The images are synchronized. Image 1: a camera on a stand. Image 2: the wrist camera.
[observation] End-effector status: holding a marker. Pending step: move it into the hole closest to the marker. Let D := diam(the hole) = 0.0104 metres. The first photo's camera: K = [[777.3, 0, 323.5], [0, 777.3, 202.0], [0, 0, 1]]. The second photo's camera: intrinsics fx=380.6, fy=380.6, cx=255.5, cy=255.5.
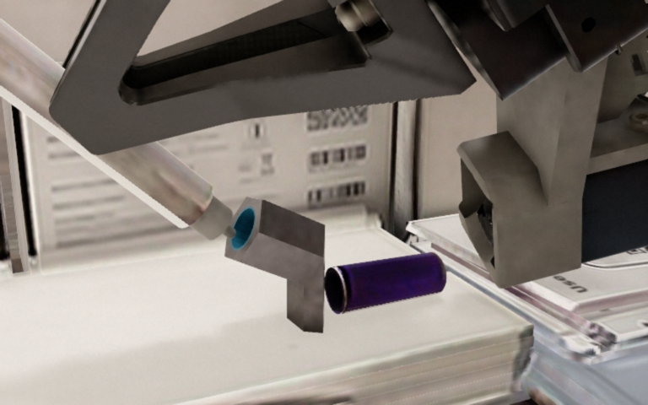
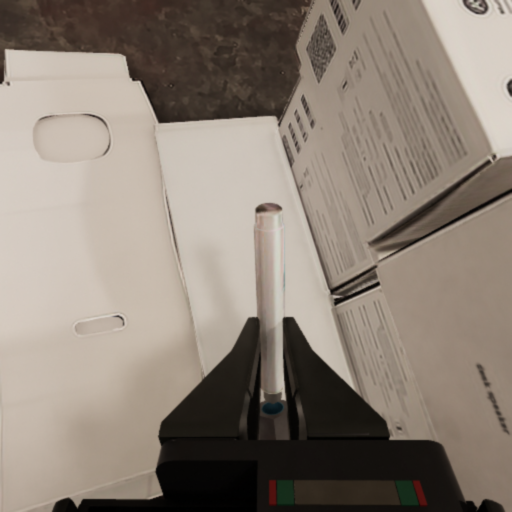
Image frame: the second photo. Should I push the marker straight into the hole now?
No. Tilt the marker's rear end 4° left and 15° farther from the camera, pivoting on its leading end. Move the marker 3.0 mm closer to the camera. Then slide it straight in.

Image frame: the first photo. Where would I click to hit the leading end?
[234, 236]

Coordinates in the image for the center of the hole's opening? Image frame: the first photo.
[242, 228]

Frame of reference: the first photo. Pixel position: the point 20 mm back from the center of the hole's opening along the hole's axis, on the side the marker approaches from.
[170, 200]

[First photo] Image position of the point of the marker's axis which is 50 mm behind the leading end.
[70, 110]

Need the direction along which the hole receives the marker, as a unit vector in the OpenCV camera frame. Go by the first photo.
[0.80, 0.34, 0.50]

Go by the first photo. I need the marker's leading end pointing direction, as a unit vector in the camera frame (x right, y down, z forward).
[0.65, 0.56, 0.51]

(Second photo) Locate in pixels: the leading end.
[272, 403]

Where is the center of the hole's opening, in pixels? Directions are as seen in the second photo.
[272, 407]

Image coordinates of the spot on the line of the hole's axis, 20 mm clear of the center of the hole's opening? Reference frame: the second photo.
[268, 372]

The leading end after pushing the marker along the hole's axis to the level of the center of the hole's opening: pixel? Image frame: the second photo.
[273, 404]

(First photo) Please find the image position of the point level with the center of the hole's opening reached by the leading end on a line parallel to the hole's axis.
[236, 236]

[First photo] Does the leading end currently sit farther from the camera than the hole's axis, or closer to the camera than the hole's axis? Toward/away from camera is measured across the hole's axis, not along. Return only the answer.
Farther
